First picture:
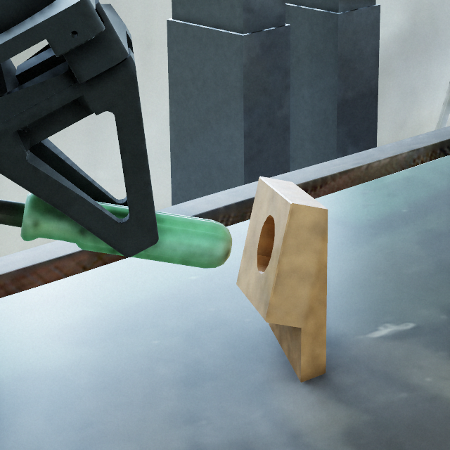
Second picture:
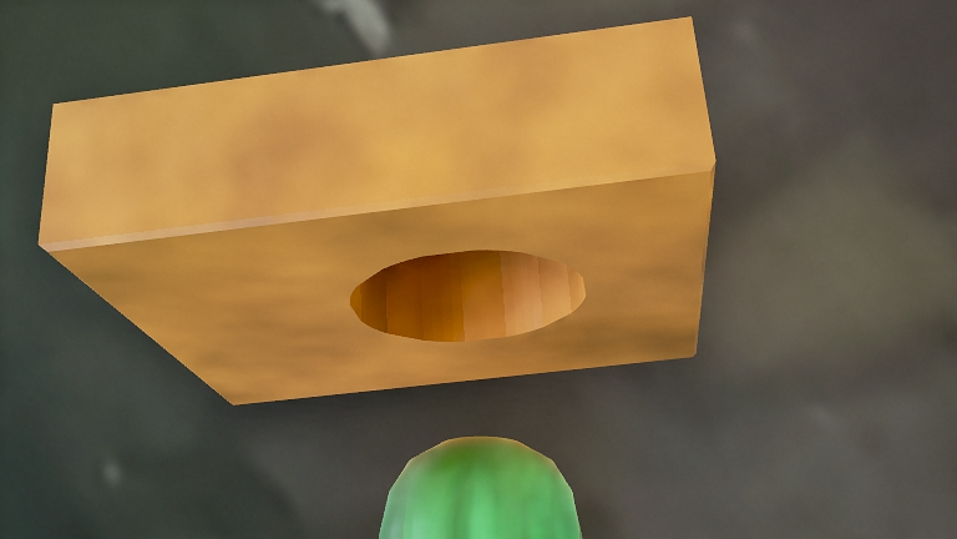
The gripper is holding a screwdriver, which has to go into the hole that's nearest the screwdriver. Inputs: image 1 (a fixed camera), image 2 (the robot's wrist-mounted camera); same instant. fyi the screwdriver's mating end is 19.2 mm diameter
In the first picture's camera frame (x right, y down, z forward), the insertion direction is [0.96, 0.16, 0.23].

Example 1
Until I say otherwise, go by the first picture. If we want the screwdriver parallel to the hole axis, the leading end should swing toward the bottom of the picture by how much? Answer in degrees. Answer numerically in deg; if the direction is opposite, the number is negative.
1
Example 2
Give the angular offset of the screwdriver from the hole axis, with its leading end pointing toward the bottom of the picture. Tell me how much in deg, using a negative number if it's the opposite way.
-1
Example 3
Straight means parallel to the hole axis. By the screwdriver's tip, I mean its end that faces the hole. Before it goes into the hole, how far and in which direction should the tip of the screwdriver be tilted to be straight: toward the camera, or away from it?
4° away from the camera
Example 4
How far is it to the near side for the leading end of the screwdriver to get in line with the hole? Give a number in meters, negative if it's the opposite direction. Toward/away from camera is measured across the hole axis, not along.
0.0008
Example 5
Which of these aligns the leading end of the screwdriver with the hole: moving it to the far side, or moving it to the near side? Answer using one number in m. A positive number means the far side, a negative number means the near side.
-0.0008
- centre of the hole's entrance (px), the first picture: (265, 244)
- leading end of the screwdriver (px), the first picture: (231, 247)
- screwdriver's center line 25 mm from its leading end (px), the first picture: (169, 238)
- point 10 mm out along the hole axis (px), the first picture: (241, 240)
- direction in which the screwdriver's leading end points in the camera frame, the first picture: [0.98, 0.16, 0.16]
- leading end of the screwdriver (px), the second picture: (481, 442)
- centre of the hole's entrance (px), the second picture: (468, 300)
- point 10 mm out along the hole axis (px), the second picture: (474, 395)
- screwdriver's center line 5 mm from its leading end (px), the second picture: (480, 492)
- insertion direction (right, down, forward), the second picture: [-0.06, -0.91, 0.40]
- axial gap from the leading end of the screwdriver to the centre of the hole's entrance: 0.0137 m
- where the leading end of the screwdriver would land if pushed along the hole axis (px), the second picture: (472, 313)
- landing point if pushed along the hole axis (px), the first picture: (263, 253)
